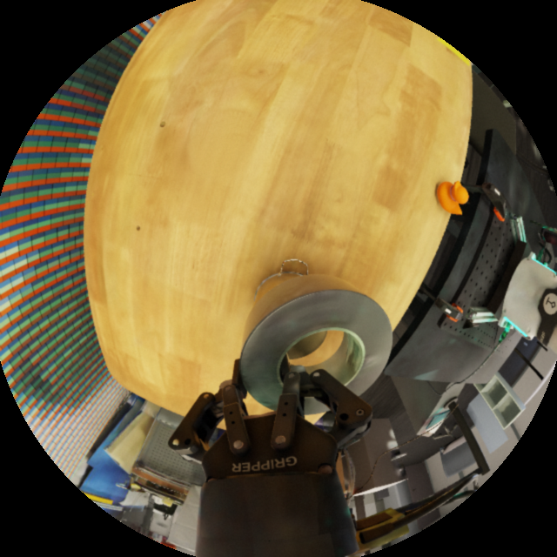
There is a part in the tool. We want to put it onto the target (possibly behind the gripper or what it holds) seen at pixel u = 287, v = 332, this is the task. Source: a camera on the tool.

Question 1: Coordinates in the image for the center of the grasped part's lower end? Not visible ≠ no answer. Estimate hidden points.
[310, 339]
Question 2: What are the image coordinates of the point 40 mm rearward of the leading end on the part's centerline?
[321, 362]
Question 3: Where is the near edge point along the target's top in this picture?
[283, 297]
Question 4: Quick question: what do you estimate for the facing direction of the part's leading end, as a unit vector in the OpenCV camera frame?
[-0.09, -0.26, 0.96]
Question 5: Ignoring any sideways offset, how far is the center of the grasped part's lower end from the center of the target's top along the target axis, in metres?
0.016 m
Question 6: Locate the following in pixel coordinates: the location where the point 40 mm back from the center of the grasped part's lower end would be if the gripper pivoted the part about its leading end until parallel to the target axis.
[314, 367]
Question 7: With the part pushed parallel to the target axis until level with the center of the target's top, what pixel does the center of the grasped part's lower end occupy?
[309, 330]
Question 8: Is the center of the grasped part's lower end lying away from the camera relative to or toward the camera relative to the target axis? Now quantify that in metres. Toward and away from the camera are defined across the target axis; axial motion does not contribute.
toward, 0.001 m
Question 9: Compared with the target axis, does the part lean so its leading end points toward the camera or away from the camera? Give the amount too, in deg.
away, 5.9°
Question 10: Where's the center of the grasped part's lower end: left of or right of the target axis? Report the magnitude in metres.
right, 0.024 m
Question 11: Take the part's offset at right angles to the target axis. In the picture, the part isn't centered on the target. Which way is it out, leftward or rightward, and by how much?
Rightward, 24 mm
